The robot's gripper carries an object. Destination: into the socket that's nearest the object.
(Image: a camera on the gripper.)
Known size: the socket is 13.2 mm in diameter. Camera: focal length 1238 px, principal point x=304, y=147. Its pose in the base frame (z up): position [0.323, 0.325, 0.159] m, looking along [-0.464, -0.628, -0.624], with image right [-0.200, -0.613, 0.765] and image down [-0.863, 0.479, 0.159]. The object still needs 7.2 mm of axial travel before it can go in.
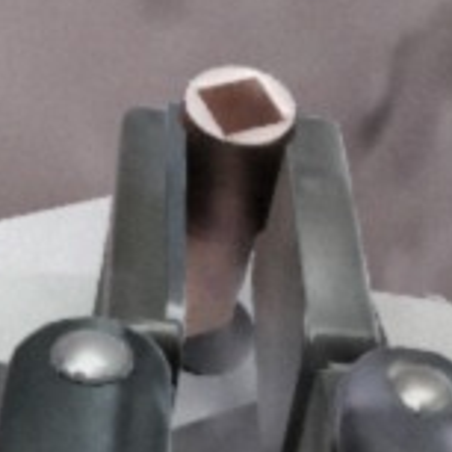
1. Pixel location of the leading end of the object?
x=197, y=312
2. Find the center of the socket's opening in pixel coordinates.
x=203, y=328
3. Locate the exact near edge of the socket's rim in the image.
x=185, y=372
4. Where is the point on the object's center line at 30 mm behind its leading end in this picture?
x=234, y=132
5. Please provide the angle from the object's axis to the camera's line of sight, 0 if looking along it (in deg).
38 degrees
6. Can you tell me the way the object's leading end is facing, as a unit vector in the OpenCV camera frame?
[-0.19, 0.70, 0.69]
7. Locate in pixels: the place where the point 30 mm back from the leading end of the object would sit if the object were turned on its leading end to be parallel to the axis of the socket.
x=259, y=155
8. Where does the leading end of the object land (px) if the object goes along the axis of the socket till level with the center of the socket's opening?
x=185, y=343
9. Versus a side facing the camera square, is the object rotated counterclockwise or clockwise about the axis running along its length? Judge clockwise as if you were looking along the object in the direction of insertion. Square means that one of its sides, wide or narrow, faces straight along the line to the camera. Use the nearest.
Counterclockwise
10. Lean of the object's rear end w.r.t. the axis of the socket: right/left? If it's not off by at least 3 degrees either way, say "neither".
Left
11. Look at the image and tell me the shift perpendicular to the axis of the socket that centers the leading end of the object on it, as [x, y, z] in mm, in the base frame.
[-0.1, -3.2, 0.1]
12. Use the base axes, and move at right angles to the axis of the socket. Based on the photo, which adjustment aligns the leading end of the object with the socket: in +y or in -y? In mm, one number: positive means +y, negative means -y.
-3.2
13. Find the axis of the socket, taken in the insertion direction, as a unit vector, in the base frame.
[-0.82, 0.00, -0.57]
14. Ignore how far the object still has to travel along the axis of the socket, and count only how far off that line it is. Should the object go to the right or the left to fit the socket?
It should go to the right.
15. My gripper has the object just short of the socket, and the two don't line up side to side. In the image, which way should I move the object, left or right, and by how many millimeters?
Right, 1.4 mm
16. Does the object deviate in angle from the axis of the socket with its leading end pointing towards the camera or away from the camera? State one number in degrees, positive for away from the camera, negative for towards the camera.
-4
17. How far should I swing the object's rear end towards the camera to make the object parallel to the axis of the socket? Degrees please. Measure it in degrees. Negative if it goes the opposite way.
4
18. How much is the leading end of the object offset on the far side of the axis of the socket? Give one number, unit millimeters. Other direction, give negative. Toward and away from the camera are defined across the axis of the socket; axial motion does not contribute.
-2.8
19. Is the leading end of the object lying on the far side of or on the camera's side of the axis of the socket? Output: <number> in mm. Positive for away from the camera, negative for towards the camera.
-2.8
